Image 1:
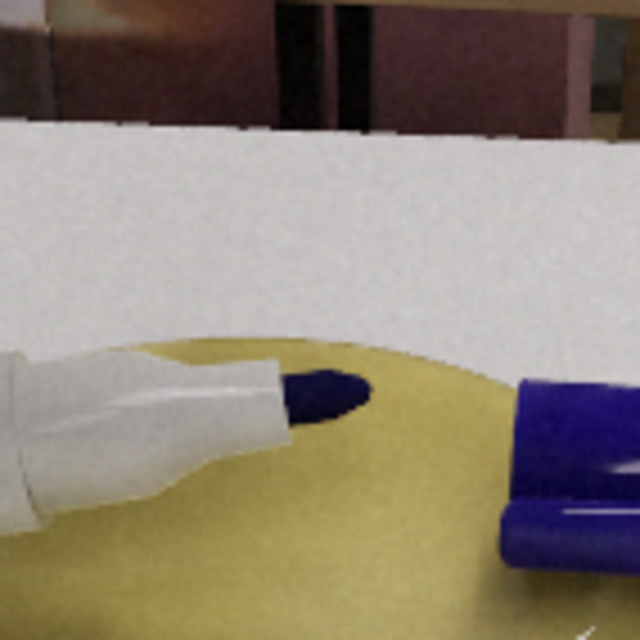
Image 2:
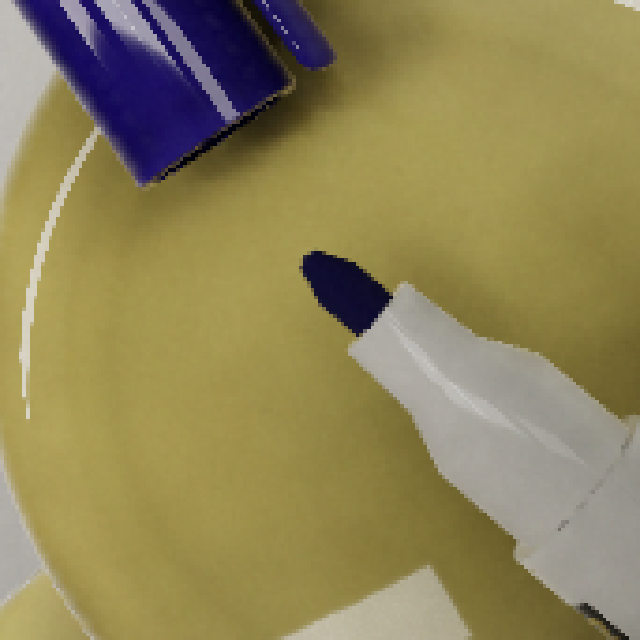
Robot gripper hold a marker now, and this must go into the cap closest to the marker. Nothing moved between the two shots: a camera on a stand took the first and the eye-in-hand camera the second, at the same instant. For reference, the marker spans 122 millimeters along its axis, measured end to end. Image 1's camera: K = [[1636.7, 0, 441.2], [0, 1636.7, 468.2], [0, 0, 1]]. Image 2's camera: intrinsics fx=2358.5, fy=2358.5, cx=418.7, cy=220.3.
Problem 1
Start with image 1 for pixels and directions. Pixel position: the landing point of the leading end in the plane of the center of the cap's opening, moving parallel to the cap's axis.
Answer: [514, 395]
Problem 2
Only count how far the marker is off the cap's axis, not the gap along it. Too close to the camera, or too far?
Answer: Too close.
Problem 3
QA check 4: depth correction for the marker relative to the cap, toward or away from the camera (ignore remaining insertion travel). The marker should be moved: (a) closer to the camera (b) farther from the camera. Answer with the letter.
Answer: b
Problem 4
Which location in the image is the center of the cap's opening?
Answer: [514, 468]
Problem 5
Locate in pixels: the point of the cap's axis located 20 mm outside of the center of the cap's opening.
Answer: [290, 455]
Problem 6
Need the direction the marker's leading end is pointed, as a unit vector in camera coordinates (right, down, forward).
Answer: [0.99, -0.15, 0.06]
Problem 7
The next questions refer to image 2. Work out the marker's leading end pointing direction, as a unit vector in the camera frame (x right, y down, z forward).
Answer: [-0.76, -0.65, -0.06]
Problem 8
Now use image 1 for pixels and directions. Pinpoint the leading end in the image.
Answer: [373, 388]
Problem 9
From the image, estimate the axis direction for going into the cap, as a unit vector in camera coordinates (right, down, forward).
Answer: [0.99, 0.06, -0.10]
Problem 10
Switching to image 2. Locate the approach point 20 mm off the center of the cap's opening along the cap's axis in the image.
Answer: [357, 335]
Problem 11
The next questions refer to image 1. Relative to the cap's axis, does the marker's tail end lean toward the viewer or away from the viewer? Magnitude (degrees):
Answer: 9.0° toward
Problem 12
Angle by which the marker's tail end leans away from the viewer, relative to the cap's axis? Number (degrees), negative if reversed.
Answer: -9.0
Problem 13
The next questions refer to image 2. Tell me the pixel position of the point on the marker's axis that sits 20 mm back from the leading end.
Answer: [495, 418]
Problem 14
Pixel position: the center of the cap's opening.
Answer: [219, 137]
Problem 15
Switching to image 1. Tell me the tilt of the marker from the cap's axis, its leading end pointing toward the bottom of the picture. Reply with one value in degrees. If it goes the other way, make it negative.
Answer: -11.6
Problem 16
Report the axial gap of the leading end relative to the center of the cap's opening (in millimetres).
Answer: 11.8
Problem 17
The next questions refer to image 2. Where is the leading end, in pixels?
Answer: [303, 254]
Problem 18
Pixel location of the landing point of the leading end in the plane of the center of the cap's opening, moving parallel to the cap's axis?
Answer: [217, 132]
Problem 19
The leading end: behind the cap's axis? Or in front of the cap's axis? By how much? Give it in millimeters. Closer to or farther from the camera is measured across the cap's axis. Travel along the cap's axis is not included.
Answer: 9.6 mm in front
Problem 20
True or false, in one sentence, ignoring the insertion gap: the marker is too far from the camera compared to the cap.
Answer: False, it is not too far from the camera.
